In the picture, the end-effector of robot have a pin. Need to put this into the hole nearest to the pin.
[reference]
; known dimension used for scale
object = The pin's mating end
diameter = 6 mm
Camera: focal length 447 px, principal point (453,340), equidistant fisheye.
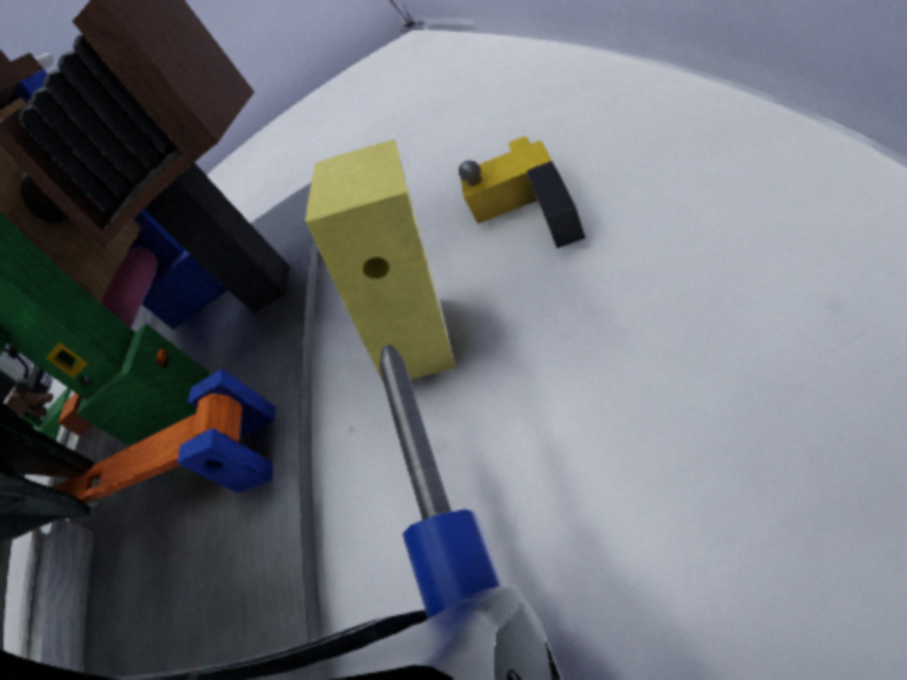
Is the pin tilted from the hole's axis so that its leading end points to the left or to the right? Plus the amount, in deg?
7 degrees left
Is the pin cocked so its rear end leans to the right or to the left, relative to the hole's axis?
right
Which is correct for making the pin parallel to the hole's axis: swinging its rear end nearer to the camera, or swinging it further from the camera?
nearer
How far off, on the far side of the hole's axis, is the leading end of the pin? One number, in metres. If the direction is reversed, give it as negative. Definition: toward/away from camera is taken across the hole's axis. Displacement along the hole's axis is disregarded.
0.0060
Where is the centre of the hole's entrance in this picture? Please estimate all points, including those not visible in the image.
(376,268)
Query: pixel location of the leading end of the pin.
(387,347)
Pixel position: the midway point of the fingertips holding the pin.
(460,597)
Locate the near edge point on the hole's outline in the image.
(374,257)
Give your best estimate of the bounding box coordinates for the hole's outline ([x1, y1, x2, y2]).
[362, 257, 389, 278]
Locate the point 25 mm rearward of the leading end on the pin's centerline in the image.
(414,441)
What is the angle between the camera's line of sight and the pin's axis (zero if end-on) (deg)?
55
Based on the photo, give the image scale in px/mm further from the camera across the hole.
3.0
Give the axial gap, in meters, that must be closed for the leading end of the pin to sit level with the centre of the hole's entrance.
0.0233 m
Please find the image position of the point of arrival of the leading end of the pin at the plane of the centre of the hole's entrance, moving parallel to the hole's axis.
(380,285)
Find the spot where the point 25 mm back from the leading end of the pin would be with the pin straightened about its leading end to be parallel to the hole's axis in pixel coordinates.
(398,437)
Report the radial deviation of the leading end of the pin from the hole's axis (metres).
0.0061
